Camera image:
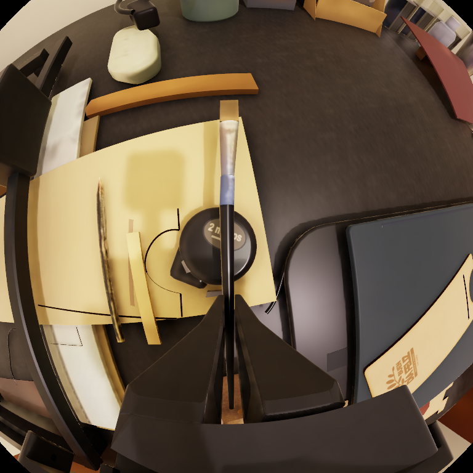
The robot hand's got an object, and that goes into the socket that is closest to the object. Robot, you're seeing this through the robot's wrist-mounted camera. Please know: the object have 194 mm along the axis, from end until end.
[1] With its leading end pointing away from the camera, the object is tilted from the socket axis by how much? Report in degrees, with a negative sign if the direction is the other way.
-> +3
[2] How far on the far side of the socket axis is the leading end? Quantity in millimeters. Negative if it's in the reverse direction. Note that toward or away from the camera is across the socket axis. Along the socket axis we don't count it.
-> +2.8
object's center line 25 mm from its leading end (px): (231, 379)
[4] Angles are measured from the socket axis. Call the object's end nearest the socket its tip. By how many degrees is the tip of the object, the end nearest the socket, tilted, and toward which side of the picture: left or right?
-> 4° to the left
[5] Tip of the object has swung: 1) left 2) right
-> 1
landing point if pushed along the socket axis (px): (231, 409)
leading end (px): (231, 407)
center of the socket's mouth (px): (242, 411)
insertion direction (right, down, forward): [0.08, 0.99, -0.08]
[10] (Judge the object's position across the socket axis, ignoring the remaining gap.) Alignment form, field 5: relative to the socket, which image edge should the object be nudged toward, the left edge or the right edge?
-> Right edge
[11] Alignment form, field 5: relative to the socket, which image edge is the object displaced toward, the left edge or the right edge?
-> Left edge
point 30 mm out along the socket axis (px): (238, 375)
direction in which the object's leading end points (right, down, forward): [0.01, 1.00, -0.03]
